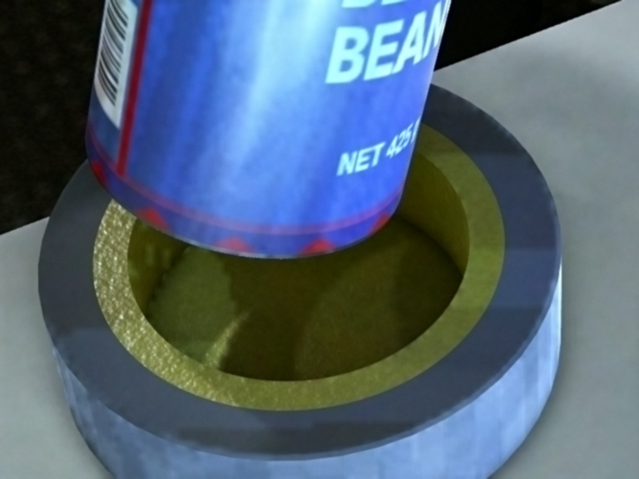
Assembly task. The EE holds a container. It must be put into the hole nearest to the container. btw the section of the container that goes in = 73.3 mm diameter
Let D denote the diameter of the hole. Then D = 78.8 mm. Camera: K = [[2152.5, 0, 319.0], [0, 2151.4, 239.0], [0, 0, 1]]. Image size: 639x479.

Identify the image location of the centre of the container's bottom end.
(244, 162)

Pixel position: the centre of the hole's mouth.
(297, 244)

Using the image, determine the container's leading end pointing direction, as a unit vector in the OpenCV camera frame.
[-0.18, 0.79, 0.58]

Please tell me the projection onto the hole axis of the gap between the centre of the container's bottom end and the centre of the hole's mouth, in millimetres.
15

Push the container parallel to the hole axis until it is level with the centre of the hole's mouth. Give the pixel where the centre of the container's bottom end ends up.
(250, 205)

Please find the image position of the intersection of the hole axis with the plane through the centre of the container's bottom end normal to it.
(292, 201)

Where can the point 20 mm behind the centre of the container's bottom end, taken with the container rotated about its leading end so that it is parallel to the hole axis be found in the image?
(235, 100)

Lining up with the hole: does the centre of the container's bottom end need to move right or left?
right

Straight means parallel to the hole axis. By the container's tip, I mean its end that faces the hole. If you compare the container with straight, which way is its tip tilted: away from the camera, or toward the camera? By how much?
Toward the camera, 11 degrees

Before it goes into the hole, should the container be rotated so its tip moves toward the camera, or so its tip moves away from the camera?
It should be rotated so its tip moves away from the camera.

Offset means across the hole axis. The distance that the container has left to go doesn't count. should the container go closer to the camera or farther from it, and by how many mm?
closer to the camera, 14 mm

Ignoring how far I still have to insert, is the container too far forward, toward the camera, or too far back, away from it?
It's too far back.

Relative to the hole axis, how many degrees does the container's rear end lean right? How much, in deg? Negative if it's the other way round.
16
